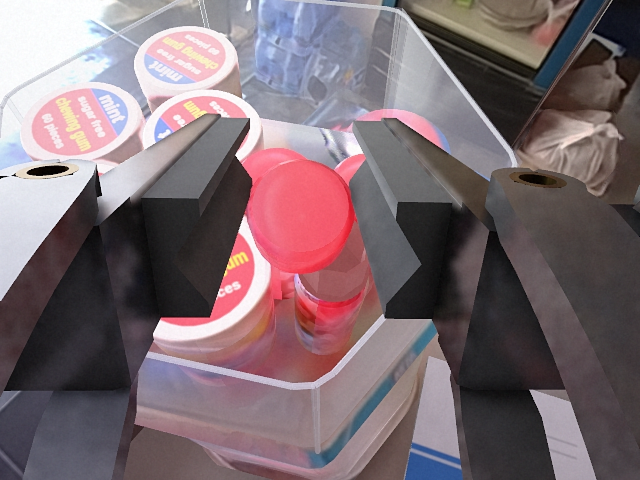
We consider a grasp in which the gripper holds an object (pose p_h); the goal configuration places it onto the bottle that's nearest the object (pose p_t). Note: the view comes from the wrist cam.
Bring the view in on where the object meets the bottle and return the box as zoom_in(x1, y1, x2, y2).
zoom_in(220, 130, 450, 360)
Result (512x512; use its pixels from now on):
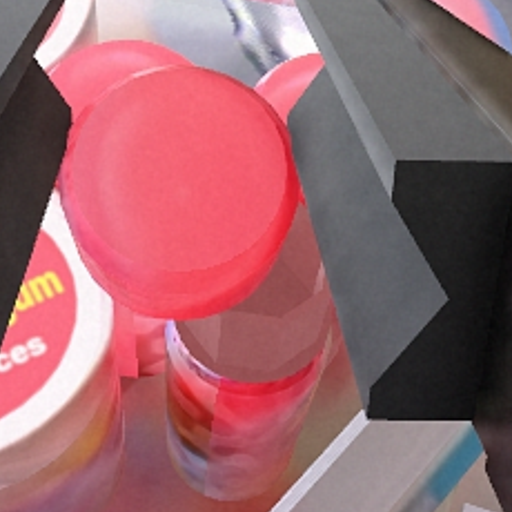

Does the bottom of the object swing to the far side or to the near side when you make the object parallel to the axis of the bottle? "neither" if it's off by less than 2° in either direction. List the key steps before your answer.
If it were straight, the object would be seen about 31° from end-on
It's seen about 17° from end-on
Its back end leans 31 - 17 = 14° to the near side, so its bottom points to the far side
So: near side

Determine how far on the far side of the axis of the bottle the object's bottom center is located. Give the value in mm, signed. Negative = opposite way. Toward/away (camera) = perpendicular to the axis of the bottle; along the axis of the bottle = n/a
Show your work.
Bottom at [179, 216], bottle at [261, 256]
Gap along the axis ≈ 14.8 mm
Pushed straight on, it lands at [178, 267]
Its miss has a component of 18.9 px to the near side
Scale that way ≈ 5.86 px/mm
Offset = 18.9 / 5.86 = 3.2 mm
So: -3.2

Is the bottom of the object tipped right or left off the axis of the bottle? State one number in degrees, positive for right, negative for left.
-1

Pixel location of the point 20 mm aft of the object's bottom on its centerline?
[180, 165]

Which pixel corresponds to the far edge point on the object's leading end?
[190, 117]

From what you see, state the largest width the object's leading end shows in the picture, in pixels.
213 px

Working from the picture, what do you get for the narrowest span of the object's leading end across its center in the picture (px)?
202 px

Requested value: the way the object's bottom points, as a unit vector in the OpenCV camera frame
[-0.05, 0.26, 0.96]

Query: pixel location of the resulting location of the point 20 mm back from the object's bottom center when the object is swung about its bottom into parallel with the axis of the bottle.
[181, 128]
